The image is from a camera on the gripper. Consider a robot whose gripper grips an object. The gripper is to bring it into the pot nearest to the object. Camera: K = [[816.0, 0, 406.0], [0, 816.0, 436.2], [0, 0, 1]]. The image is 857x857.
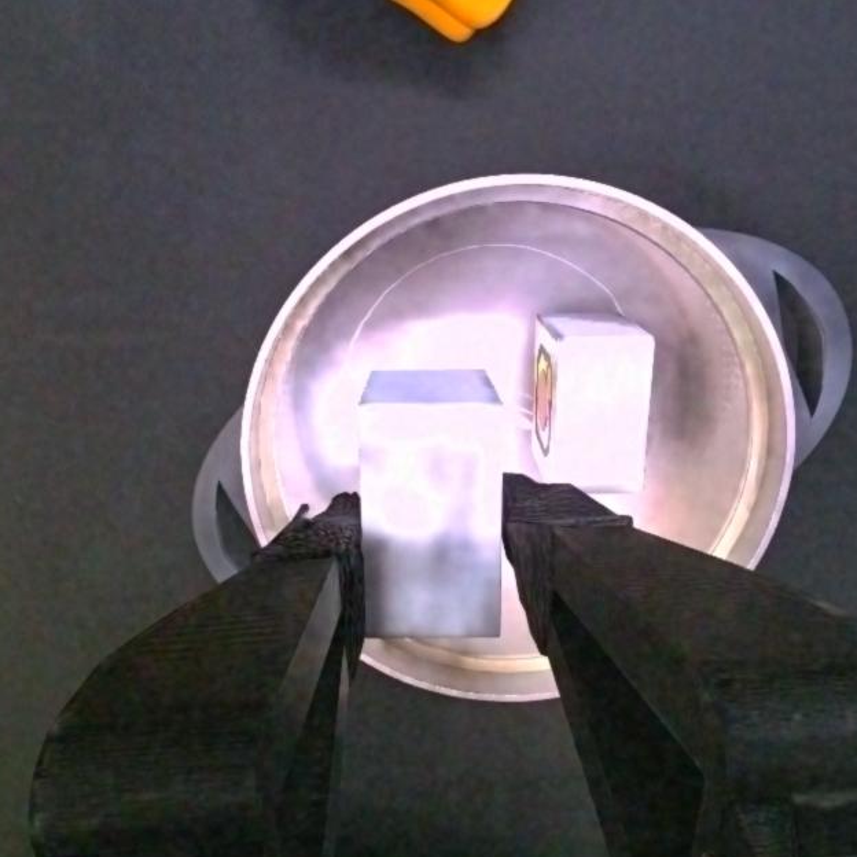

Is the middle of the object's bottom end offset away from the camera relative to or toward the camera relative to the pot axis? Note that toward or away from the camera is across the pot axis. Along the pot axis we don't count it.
toward
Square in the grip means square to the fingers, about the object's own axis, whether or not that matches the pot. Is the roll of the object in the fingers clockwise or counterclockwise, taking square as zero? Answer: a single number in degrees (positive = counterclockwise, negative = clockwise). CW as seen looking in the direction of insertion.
-3
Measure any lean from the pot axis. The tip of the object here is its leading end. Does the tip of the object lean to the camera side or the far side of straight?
It leans to the far side, by 4°.
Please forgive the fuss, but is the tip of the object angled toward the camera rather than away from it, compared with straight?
No
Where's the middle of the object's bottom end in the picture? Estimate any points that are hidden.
[428, 464]
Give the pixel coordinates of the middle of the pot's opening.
[516, 464]
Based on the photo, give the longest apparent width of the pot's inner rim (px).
538
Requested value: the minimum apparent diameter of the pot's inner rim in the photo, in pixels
504
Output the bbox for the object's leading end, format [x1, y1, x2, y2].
[371, 368, 484, 556]
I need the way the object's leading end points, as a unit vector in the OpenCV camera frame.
[0.02, -0.23, 0.97]
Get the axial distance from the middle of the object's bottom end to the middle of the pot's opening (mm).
11.1
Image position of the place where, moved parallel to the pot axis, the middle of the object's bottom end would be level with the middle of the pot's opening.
[428, 447]
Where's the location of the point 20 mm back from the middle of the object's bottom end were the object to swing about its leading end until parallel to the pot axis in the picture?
[429, 503]
